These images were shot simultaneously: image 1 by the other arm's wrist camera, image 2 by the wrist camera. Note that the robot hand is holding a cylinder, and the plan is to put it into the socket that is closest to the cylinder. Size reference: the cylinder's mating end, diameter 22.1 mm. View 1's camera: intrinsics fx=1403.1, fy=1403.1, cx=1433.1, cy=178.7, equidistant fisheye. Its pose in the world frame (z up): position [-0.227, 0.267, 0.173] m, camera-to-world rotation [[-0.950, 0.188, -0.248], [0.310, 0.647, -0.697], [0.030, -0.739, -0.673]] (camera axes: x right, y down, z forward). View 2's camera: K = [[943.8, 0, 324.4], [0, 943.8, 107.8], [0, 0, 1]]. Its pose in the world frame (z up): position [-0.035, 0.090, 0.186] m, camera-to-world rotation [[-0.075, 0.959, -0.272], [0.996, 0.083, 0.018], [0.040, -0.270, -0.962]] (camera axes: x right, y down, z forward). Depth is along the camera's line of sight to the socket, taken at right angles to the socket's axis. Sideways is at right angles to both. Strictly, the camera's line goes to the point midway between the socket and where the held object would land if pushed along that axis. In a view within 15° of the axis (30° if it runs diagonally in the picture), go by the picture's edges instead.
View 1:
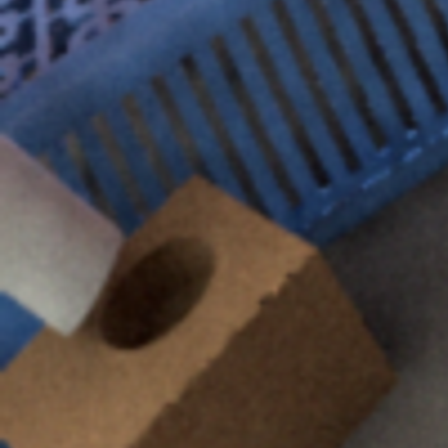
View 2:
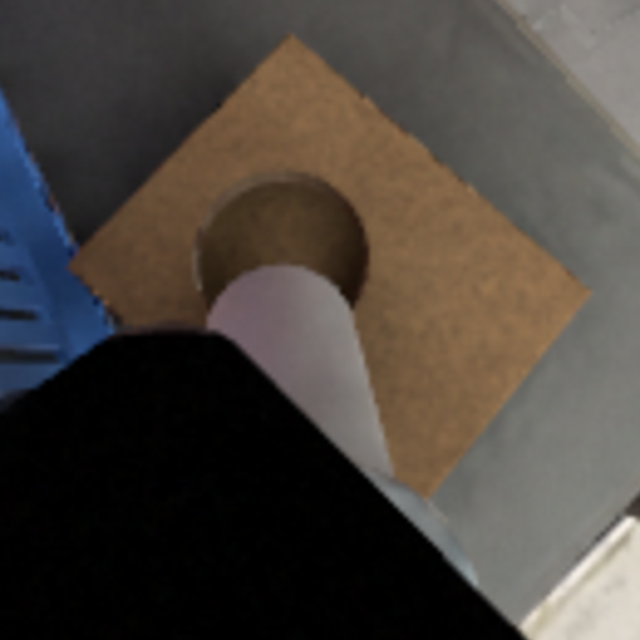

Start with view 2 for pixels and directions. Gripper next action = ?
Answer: Tilt the cylinder's back end 24° toward the top of the picture, pivoting on its leading end. Shift the cylinder 12 mm toward the top of the picture. Then guide it straight in.
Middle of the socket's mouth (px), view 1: (157, 291)
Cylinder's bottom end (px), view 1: (93, 283)
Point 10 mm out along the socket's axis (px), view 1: (130, 251)
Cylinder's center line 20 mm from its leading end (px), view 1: (12, 220)
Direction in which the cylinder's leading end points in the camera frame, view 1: [0.34, 0.56, 0.75]
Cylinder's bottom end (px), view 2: (280, 334)
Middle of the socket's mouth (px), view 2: (281, 255)
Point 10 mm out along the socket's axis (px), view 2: (280, 247)
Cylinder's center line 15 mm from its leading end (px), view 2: (282, 377)
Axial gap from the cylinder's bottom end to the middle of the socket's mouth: 6 mm
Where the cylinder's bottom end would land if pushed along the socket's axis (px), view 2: (280, 336)
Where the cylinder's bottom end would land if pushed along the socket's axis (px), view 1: (109, 306)
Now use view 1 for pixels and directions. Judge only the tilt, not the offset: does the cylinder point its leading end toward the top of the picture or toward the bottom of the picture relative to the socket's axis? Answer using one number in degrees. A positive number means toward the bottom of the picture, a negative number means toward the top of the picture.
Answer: -19
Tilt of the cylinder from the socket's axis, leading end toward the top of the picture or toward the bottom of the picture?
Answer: Up
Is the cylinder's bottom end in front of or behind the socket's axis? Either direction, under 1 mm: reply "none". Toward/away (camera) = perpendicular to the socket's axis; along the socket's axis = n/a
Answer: Behind
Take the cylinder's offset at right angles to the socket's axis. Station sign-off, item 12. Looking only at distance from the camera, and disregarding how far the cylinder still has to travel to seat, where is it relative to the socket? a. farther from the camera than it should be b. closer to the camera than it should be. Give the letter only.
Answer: a
